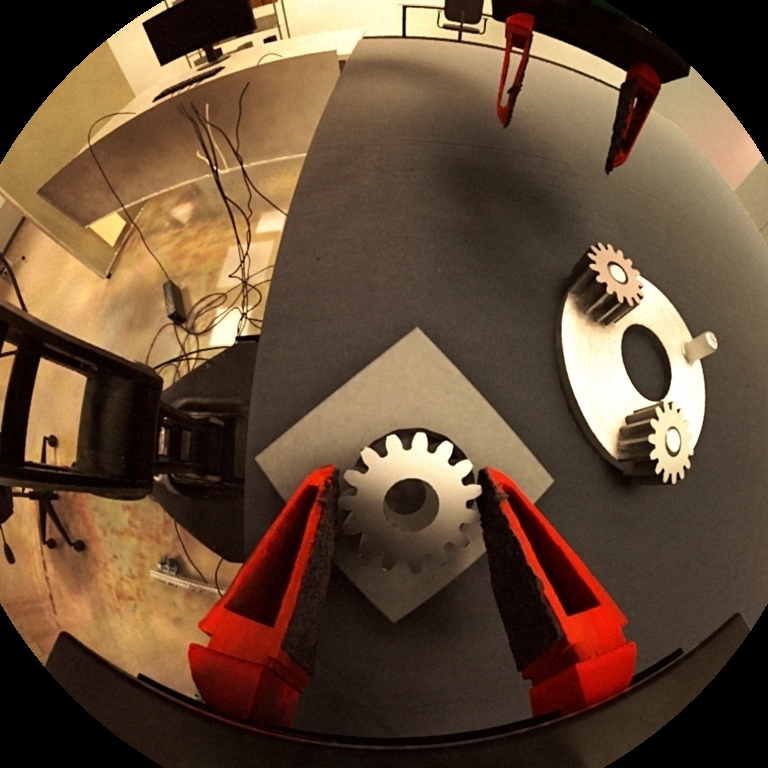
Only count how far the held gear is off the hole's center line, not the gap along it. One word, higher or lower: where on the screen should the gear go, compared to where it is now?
higher
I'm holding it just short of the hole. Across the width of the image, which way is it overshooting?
To the left.
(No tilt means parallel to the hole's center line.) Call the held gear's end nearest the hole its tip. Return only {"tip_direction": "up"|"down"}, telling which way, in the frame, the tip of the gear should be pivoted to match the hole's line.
{"tip_direction": "down"}
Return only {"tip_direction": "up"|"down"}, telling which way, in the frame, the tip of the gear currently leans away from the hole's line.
{"tip_direction": "up"}
